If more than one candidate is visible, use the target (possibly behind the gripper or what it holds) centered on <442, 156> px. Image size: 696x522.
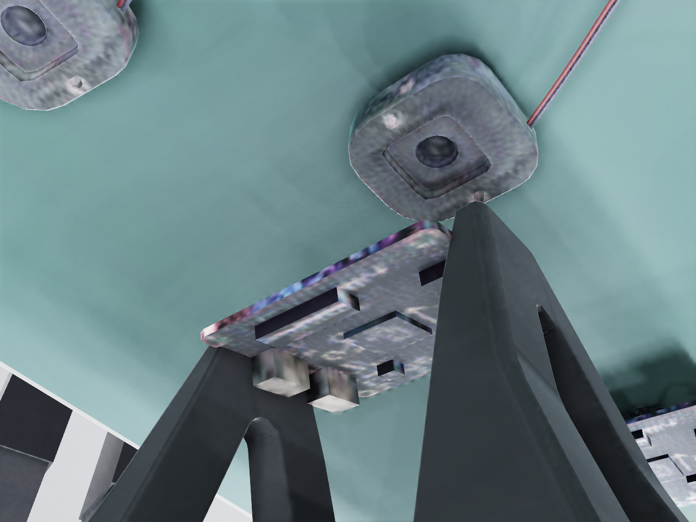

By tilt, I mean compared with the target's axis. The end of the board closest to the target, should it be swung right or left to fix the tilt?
It should be swung right.
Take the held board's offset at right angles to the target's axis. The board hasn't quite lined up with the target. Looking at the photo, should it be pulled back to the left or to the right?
It should be pulled back to the right.
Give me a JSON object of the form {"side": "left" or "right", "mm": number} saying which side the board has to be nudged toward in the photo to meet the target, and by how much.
{"side": "right", "mm": 7.2}
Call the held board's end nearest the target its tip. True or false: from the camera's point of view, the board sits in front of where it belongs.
False
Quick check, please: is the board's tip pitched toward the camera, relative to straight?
Yes
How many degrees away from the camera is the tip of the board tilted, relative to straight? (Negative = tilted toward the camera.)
-14.3°
